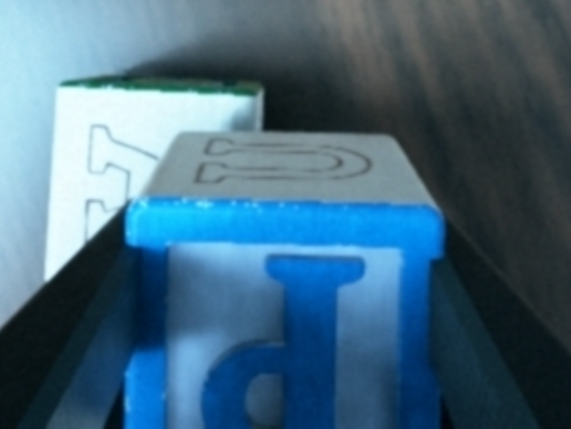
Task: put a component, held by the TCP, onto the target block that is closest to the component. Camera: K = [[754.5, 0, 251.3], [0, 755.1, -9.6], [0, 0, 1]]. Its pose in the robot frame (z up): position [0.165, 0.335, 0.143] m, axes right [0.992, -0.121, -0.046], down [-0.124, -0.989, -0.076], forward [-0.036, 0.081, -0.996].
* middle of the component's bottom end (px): (282, 242)
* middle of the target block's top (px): (149, 190)
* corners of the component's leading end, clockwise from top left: (171, 128), (398, 133), (393, 356), (169, 348)
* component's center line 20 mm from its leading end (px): (282, 310)
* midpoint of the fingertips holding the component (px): (284, 241)
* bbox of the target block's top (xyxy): [42, 80, 256, 303]
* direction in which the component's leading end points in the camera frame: [0.04, -0.04, 1.00]
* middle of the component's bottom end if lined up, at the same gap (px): (139, 200)
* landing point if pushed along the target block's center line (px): (282, 228)
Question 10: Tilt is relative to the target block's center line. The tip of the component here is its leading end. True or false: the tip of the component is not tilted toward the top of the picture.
False
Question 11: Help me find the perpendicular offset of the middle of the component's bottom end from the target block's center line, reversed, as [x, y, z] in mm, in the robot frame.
[-18.8, 7.7, 0.0]
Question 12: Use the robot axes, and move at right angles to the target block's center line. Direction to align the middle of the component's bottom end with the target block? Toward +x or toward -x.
-x
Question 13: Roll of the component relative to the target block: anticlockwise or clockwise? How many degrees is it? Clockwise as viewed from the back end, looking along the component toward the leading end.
1° anticlockwise
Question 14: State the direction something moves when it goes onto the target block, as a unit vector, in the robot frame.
[0.00, 0.00, -1.00]
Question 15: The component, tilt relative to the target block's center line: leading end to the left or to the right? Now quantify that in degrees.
0°
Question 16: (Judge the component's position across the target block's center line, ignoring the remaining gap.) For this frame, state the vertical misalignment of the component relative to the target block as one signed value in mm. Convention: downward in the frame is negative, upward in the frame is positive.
-5 mm
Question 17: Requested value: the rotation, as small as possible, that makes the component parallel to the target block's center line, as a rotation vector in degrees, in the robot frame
[-7, 1, 0]
